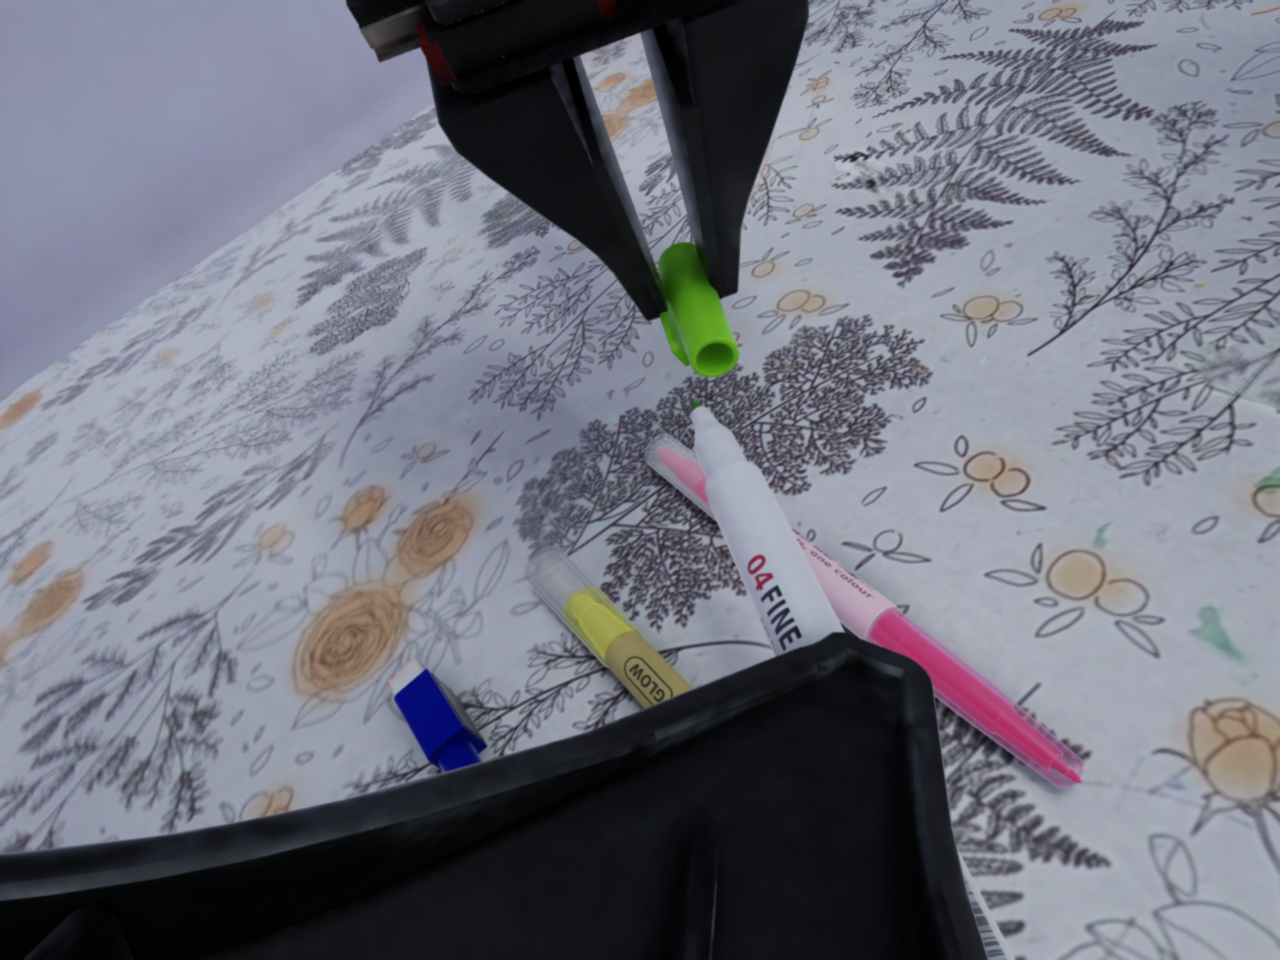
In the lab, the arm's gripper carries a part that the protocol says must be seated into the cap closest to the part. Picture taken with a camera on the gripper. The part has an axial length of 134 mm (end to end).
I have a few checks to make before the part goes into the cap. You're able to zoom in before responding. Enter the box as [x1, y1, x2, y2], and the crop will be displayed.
[410, 210, 800, 600]
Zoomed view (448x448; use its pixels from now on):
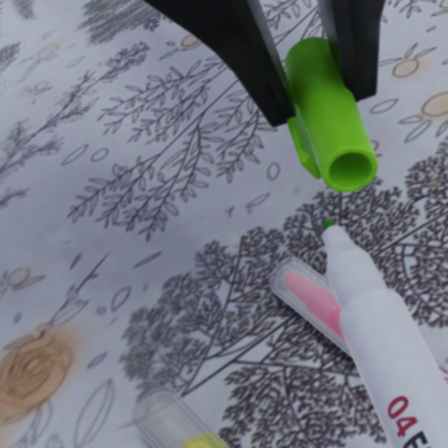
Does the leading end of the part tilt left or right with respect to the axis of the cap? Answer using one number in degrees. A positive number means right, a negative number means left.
-6
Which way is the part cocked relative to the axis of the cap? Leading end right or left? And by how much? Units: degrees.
6 degrees left
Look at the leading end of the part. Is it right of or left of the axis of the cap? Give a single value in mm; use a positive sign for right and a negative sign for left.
-6.7
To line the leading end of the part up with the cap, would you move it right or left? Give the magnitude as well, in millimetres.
6.7 mm right
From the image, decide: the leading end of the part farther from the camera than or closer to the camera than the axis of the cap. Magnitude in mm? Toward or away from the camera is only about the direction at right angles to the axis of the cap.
12.5 mm closer
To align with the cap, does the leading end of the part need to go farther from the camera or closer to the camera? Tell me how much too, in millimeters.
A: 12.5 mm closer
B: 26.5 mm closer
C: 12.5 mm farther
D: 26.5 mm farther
C
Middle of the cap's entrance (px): (350, 170)
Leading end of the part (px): (327, 220)
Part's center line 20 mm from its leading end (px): (363, 298)
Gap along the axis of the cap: 26.3 mm
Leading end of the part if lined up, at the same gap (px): (381, 259)
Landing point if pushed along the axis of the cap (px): (300, 131)
